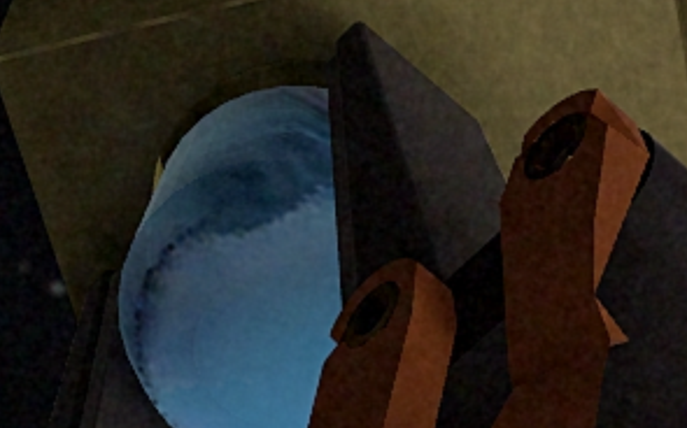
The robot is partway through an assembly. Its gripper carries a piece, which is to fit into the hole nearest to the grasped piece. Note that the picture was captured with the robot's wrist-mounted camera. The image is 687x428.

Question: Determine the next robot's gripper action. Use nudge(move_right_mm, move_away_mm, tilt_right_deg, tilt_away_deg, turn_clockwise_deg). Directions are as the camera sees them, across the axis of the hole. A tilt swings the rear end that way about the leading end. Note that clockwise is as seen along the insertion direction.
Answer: nudge(0.6, 0.1, 7, 6, 0)
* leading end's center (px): x=301, y=227
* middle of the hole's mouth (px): x=304, y=199
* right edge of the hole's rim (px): x=456, y=187
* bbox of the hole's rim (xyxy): [153, 61, 455, 328]
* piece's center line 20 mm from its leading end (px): x=287, y=299
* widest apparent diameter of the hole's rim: 303 px
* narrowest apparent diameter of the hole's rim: 267 px
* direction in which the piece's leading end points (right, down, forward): [0.13, -0.24, 0.96]
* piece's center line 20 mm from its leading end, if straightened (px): x=308, y=314
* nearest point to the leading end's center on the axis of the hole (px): x=306, y=228
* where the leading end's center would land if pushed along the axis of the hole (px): x=299, y=198
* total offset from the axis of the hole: 0.6 mm
